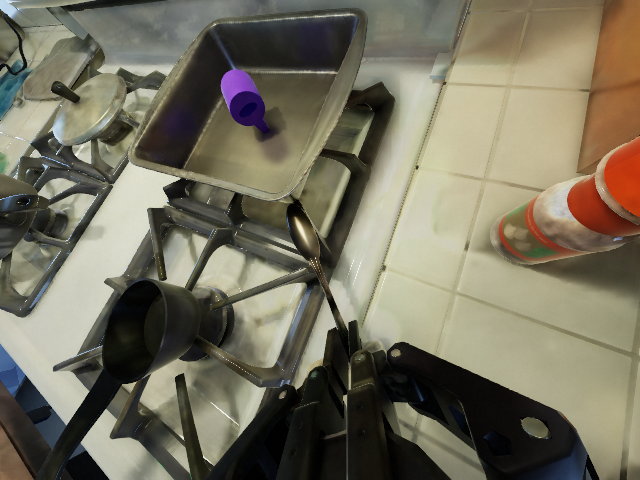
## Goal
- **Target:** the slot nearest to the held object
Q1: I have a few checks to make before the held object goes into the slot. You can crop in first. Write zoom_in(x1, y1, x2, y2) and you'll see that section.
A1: zoom_in(150, 70, 420, 340)
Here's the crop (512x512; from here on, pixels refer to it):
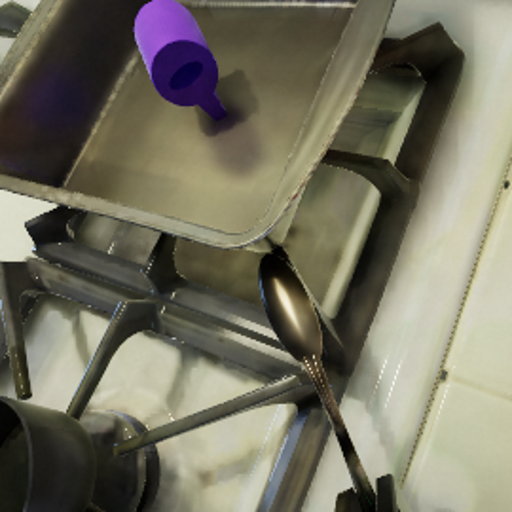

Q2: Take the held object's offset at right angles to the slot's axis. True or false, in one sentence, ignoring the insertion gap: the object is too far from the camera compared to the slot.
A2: True, it is too far from the camera.

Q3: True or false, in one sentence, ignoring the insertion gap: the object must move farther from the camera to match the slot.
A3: False, it must not move farther from the camera.

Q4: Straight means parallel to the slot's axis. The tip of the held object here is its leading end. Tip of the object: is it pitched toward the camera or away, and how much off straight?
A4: Toward, 3°
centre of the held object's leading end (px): (265, 254)
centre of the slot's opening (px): (186, 75)
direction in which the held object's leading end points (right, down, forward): [-0.40, -0.87, 0.29]
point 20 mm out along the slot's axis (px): (196, 98)
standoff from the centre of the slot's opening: 121.1 mm
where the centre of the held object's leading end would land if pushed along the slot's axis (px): (193, 93)
